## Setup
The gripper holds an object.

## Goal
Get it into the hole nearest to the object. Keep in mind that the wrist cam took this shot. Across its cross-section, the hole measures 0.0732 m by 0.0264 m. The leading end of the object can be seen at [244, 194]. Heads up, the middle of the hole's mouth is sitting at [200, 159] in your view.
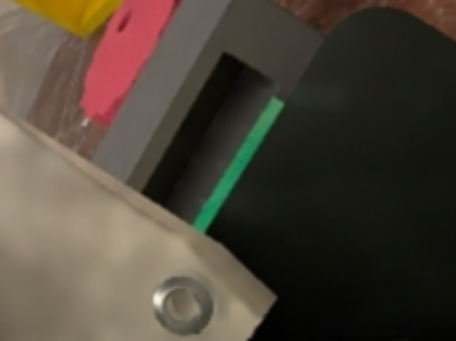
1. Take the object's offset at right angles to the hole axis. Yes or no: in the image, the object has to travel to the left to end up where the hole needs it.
Yes
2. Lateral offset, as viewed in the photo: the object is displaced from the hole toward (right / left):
Right
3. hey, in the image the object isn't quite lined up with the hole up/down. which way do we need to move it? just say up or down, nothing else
up
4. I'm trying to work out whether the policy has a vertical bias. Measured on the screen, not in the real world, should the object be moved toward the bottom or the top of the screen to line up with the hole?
Top
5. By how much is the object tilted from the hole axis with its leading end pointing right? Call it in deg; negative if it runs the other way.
7
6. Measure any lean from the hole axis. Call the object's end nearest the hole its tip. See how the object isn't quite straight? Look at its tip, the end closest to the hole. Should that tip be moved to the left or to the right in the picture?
Left
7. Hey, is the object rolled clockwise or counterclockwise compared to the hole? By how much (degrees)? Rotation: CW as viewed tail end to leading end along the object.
Clockwise, 1 degree
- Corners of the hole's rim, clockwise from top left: [223, 50], [283, 84], [180, 259], [117, 233]
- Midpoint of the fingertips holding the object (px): [345, 326]
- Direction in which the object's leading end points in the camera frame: [-0.26, -0.22, 0.94]
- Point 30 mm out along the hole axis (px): [230, 193]
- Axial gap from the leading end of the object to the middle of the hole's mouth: 8.5 mm
